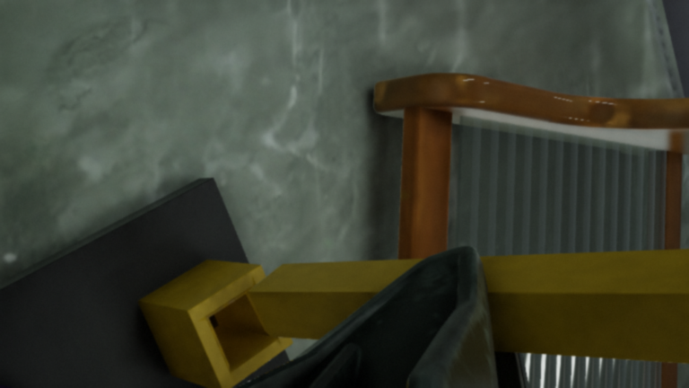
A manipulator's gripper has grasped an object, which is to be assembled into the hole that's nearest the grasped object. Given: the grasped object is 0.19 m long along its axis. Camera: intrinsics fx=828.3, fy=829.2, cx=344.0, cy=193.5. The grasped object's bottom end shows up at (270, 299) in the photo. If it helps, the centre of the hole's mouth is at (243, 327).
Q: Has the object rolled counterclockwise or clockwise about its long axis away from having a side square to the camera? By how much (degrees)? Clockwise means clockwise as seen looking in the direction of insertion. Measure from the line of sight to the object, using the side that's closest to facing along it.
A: counterclockwise, 34°
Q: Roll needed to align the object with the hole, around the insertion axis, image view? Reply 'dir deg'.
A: cw 4
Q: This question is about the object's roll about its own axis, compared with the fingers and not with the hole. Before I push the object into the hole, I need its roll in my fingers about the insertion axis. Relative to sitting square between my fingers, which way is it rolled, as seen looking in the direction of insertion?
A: Clockwise
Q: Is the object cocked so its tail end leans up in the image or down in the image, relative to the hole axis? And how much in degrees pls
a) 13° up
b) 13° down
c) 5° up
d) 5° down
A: c
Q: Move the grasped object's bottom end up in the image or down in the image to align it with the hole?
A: down
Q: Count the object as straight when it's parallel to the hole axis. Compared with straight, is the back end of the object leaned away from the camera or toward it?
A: Away from the camera
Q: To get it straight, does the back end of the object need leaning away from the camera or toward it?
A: Toward the camera
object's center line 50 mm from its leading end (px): (409, 301)
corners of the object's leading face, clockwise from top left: (243, 292), (276, 266), (296, 306), (264, 334)
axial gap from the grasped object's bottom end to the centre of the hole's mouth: 12.2 mm
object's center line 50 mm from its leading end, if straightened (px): (398, 319)
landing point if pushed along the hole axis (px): (245, 296)
